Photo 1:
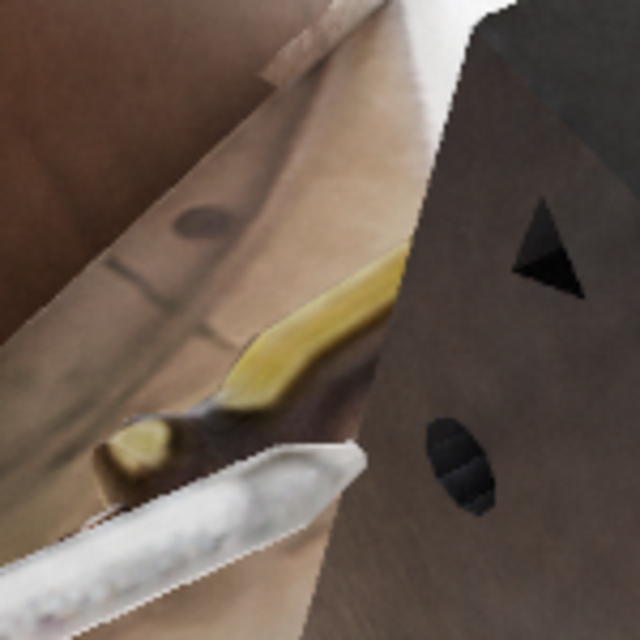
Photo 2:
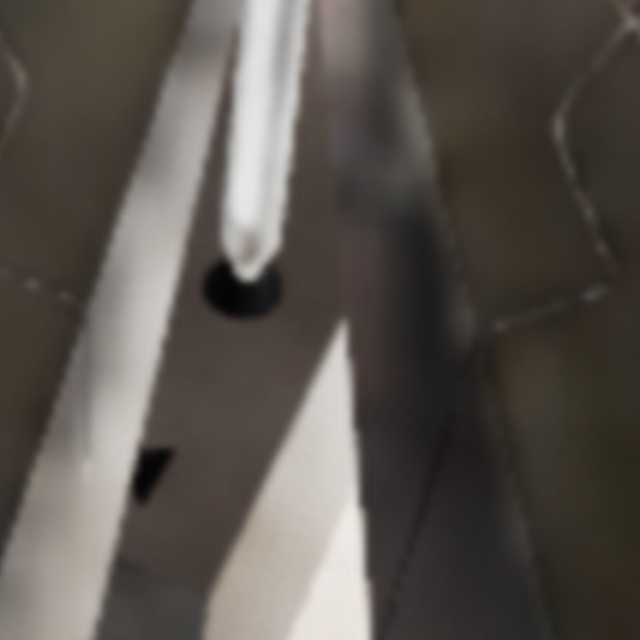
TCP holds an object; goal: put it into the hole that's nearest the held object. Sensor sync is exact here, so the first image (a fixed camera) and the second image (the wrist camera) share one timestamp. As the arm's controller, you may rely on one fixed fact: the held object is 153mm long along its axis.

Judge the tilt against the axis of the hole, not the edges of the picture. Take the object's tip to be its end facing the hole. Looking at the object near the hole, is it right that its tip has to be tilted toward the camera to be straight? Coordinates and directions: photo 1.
Yes

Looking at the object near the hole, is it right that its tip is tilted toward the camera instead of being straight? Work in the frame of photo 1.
No

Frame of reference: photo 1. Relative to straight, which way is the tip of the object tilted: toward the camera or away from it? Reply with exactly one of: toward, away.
away

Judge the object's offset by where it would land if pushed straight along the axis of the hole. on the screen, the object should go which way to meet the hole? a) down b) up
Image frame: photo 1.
a

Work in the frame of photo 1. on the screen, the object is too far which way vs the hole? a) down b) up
b

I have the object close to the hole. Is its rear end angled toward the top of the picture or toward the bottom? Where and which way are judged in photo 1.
Top

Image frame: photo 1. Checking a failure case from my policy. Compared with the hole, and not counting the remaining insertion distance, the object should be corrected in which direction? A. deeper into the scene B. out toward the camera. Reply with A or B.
A

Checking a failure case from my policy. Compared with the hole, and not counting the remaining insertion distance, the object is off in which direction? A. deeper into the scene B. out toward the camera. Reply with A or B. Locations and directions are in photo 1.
B

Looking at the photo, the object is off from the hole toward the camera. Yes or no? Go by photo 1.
Yes
